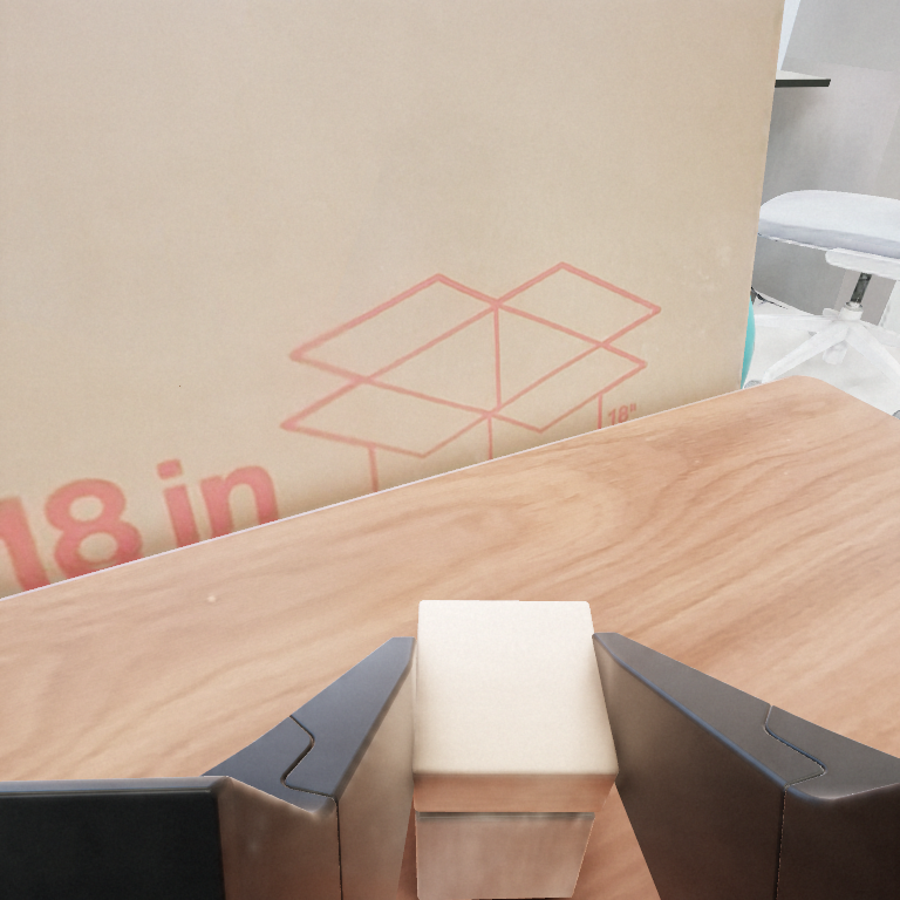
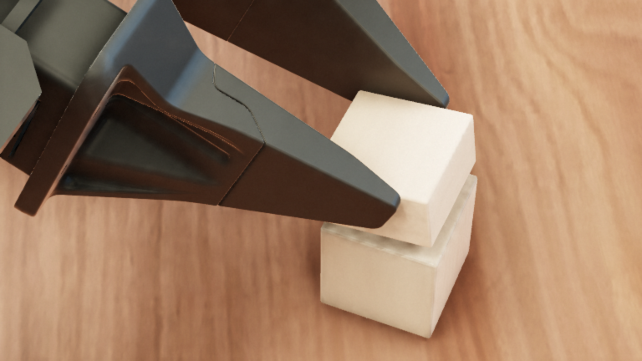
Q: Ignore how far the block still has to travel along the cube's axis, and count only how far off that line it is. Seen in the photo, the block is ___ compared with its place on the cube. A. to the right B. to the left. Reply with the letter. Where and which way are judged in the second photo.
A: B

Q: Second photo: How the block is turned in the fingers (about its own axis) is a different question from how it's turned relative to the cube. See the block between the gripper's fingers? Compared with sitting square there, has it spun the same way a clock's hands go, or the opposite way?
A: It has spun the same way as a clock's hands, by 2°.

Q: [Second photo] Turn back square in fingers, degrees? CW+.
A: -2°

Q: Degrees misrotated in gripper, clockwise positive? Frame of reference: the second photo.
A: +2°

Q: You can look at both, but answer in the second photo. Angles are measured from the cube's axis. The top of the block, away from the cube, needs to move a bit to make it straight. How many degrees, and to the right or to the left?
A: 6° to the right

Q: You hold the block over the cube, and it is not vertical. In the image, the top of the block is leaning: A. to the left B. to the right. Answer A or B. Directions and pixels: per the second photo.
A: A

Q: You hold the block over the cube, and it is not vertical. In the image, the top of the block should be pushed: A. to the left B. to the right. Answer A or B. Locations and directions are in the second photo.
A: B

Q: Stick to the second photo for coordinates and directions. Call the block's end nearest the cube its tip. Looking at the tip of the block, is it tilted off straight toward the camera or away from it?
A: Toward

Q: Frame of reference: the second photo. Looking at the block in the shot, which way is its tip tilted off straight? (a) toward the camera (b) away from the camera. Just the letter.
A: a
